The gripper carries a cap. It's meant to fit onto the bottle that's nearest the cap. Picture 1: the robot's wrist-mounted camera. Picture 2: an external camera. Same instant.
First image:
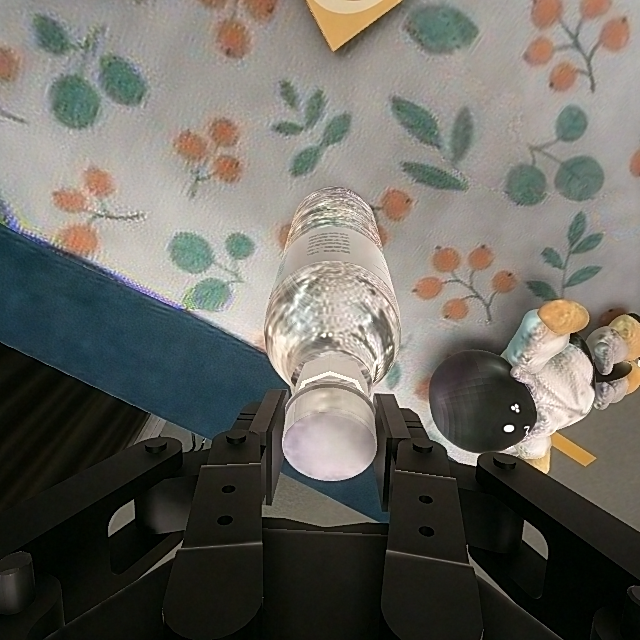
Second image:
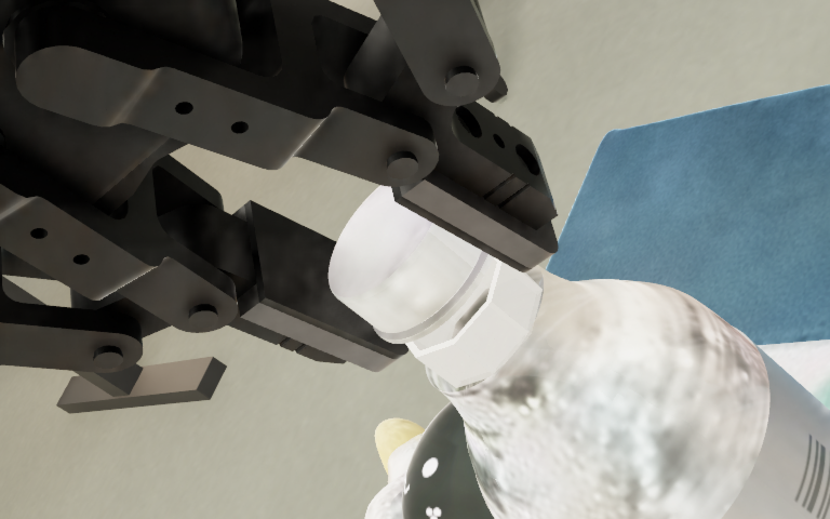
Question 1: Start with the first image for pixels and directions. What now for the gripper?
Move the cap 4 mm closer to the camera. Then guide it straight on.
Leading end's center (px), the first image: [330, 418]
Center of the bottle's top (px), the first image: [330, 402]
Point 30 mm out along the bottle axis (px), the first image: [329, 470]
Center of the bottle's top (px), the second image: [450, 297]
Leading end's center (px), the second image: [436, 271]
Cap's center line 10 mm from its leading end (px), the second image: [398, 240]
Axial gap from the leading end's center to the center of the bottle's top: 4 mm
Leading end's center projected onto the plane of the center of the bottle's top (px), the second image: [450, 282]
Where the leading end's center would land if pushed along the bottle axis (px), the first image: [330, 411]

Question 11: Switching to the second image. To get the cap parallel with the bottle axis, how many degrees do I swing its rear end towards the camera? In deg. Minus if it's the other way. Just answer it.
0
